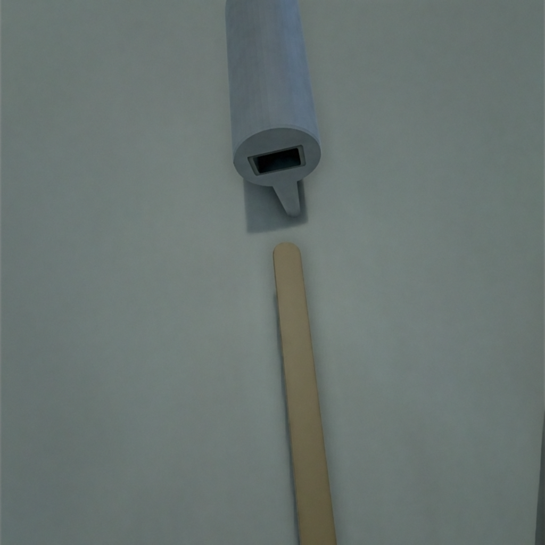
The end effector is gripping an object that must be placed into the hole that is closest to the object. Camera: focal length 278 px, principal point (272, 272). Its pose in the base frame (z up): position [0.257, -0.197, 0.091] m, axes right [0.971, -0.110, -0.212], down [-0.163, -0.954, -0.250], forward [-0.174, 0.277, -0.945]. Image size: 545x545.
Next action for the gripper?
Roll the object 16° counterclockwise, as seen from its tail end. Then guide it straight in.
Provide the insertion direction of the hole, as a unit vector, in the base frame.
[0.03, 1.00, 0.00]
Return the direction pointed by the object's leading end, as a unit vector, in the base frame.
[0.02, 1.00, 0.00]
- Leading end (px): (285, 243)
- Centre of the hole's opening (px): (277, 161)
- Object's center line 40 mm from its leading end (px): (315, 512)
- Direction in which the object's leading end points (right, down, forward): [-0.09, -0.96, 0.27]
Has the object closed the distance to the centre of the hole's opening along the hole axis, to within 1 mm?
No
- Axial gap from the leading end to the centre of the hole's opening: 17.0 mm
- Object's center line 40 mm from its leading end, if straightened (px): (313, 513)
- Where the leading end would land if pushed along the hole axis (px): (276, 161)
